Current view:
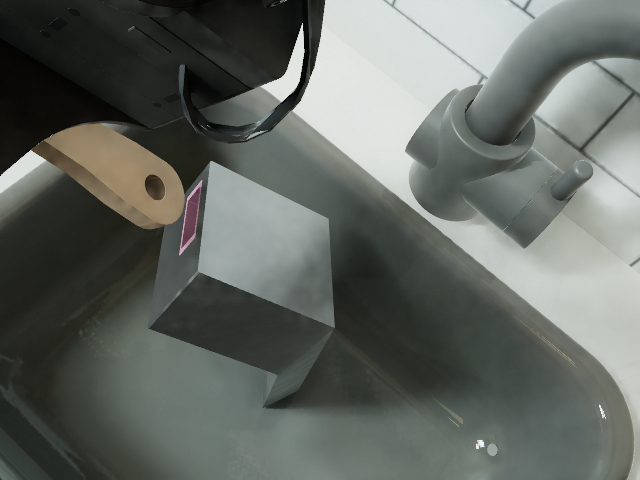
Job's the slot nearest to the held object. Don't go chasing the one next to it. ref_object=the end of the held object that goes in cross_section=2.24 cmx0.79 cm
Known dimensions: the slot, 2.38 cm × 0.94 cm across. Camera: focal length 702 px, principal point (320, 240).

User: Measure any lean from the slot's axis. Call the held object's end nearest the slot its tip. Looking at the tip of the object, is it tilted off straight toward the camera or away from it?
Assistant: Away
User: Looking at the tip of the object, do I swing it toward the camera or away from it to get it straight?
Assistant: Toward
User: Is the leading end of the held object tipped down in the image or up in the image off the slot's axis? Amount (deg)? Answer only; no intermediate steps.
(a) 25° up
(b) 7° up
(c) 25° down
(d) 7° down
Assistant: d
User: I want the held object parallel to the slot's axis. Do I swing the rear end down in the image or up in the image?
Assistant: down
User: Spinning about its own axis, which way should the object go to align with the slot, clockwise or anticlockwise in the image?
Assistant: It should go anticlockwise.
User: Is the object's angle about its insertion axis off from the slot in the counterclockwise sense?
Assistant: No.
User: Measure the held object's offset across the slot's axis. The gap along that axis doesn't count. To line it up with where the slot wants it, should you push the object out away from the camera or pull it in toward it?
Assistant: Push out
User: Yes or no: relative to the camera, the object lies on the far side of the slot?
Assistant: No
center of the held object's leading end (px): (175, 209)
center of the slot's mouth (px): (191, 216)
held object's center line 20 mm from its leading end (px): (131, 180)
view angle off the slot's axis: 74°
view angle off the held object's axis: 54°
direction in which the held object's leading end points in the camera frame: [0.54, 0.42, 0.73]
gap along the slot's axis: 0.0071 m
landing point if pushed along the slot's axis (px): (194, 217)
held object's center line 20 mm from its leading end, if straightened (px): (120, 184)
